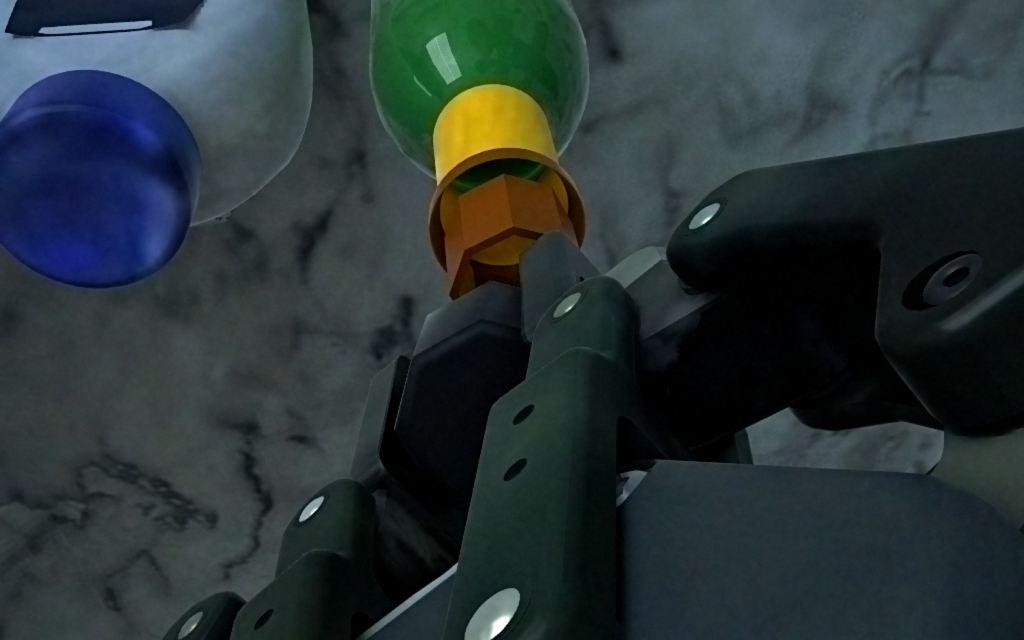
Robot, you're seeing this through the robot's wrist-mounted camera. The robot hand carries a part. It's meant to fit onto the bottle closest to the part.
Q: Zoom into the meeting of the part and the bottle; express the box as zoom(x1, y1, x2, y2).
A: zoom(350, 150, 720, 520)
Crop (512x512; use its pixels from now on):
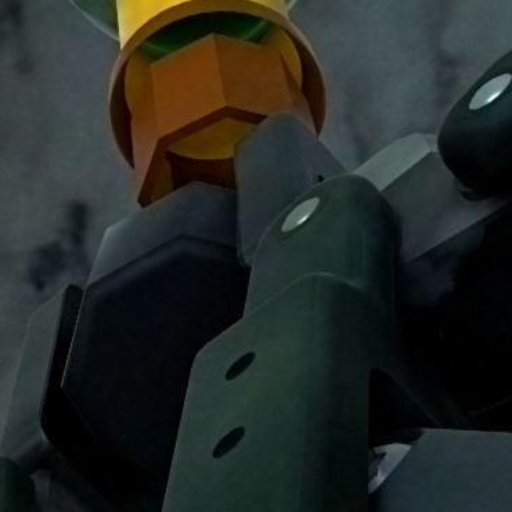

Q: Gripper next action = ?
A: Swing the part's rear end 5 degrees right and 17 degrees away from the camera, pivoting on its leading end. Shift the part 4 mm right and 1 mm towards the camera. Then slide it straight on.

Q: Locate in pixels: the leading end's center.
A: (212, 298)

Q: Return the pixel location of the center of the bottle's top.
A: (233, 189)

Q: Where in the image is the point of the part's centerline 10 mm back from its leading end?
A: (208, 332)

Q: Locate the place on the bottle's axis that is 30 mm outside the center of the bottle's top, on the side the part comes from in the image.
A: (261, 349)

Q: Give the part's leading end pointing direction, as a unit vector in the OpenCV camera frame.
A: [0.04, -0.30, 0.95]

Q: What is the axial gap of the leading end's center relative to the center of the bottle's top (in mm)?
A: 18

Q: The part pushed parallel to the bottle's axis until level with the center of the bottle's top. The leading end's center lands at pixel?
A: (199, 205)

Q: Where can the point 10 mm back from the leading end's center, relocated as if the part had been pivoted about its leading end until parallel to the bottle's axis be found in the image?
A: (221, 356)
